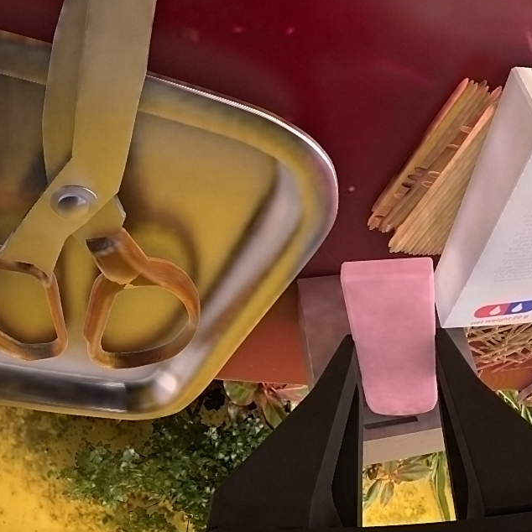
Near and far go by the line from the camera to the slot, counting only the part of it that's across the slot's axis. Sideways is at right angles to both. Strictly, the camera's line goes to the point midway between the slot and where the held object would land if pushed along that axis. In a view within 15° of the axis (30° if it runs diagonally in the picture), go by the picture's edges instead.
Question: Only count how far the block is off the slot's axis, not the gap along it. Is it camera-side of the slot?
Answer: No.
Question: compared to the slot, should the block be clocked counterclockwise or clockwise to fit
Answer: counterclockwise
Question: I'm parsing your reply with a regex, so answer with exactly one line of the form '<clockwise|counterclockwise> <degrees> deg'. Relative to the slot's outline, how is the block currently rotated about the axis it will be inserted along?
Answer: clockwise 12.7 deg
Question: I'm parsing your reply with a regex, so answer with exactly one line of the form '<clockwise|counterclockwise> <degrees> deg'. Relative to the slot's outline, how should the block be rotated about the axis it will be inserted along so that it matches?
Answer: counterclockwise 12.7 deg
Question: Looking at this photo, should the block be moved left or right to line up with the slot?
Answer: It should be moved left.
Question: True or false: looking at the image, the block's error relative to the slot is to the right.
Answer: True
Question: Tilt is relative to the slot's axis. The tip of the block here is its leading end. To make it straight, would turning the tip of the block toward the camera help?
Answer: No
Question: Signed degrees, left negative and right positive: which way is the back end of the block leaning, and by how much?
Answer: -16.8°
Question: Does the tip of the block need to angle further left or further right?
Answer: Further left
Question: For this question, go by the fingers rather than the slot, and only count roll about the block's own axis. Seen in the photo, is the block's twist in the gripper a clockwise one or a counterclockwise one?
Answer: It's a clockwise twist.
